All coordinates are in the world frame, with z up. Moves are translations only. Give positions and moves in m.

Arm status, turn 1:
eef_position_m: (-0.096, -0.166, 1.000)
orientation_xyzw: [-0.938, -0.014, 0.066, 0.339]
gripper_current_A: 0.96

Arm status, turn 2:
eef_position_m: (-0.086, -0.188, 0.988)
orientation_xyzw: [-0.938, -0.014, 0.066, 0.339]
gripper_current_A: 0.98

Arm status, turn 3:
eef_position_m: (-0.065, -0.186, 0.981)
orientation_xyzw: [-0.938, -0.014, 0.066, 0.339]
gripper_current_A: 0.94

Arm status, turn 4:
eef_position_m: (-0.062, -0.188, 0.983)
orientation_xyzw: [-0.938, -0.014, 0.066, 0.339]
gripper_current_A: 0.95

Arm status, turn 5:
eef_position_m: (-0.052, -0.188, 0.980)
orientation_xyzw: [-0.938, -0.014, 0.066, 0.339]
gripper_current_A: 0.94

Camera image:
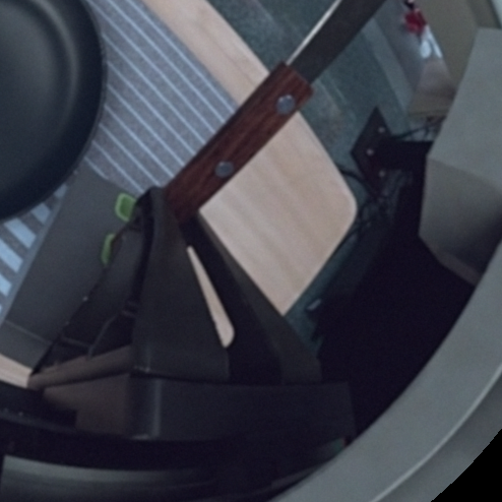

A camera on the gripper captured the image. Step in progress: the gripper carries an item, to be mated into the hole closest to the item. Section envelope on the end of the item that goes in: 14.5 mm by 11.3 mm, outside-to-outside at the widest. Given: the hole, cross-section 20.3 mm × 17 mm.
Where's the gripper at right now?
(-0.052, -0.188, 0.980)
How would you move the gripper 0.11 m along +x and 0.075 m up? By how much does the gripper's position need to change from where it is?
(0.110, 0.000, 0.075)
